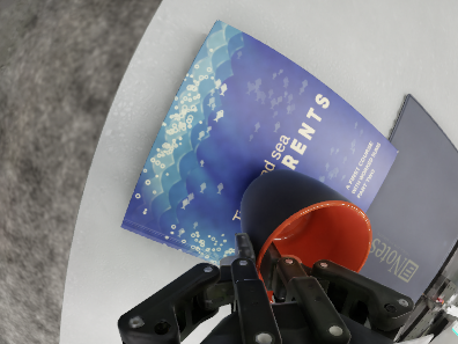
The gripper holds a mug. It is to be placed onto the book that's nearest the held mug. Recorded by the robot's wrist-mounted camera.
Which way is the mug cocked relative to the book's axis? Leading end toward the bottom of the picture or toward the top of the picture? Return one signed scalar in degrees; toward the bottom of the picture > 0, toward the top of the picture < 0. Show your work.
Leading end at x=277, y=205
50 mm back along its center line: x=298, y=234
If it were straight, that would be at x=298, y=228
The difference has a component of 5.9 px toward the bottom of the picture
At about 1.21 px/mm, that's 5.9 / 1.21 = 4.9 mm
Its tail end leans asin(4.9 / 50) = 6° that way, so its leading end points toward the top of the picture
Answer: -6
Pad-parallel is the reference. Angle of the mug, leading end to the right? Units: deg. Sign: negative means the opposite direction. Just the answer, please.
-5
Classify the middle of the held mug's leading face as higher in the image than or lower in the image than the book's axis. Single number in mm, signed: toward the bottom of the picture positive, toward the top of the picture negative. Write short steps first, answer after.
Leading end at x=277, y=205, book at x=280, y=181
Gap along the axis ≈ 9.9 mm
Pushed straight on, it lands at x=273, y=201
Its miss has a component of 20.1 px toward the bottom of the picture
Scale that way ≈ 1.01 px/mm
Offset = 20.1 / 1.01 = 19.9 mm
Answer: 19.9
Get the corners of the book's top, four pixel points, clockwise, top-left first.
x=216, y=18, x=399, y=151, x=308, y=296, x=119, y=227
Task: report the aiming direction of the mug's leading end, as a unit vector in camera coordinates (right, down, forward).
[-0.09, -0.50, 0.86]
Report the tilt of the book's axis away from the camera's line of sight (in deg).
26
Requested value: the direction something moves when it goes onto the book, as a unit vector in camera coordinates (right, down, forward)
[-0.08, -0.41, 0.91]
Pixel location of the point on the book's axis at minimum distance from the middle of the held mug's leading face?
x=283, y=184
